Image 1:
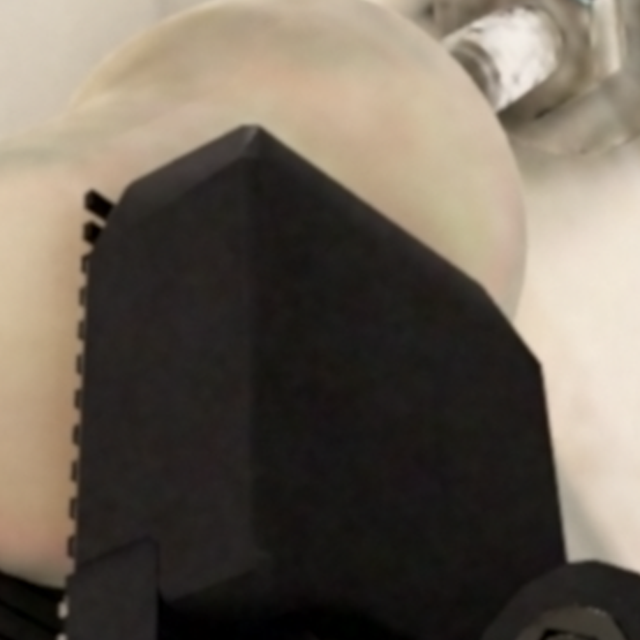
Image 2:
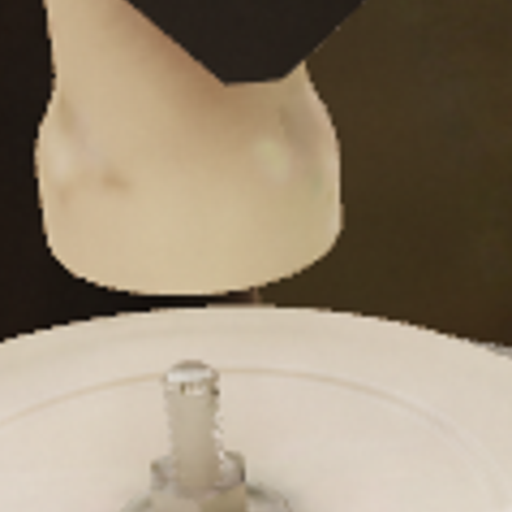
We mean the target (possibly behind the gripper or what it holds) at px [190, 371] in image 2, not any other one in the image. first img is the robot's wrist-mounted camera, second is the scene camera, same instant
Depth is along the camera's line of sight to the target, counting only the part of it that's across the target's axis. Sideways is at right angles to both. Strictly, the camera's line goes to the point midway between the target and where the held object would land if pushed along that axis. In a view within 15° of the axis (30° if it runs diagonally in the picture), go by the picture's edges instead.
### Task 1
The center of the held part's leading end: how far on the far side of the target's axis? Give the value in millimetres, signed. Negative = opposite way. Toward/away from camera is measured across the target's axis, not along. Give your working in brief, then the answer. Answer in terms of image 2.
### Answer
Image 2: leading end at (197, 231), target at (190, 371)
Image 1: leading end at (315, 207), target at (454, 85)
Let g be the gap along the axis, d the offset away from image 2's camera, and s the offset to the right in image 2
s ≈ 1.5 mm
In image 2 it looks 10.7 mm out along the axis: 0.86 g + 0.51 d = 10.7
In image 1 it looks 8.8 mm out along the axis: 0.44 g - 0.9 d - 0.03 s = 8.8
Solving: g = 14.2 mm, d = -2.9 mm
=> -2.9
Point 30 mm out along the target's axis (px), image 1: (187, 244)
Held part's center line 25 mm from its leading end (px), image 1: (48, 363)
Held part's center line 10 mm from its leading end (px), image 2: (185, 109)
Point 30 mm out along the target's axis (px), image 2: (159, 22)
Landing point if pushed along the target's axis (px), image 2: (210, 387)
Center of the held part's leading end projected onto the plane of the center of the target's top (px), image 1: (430, 135)
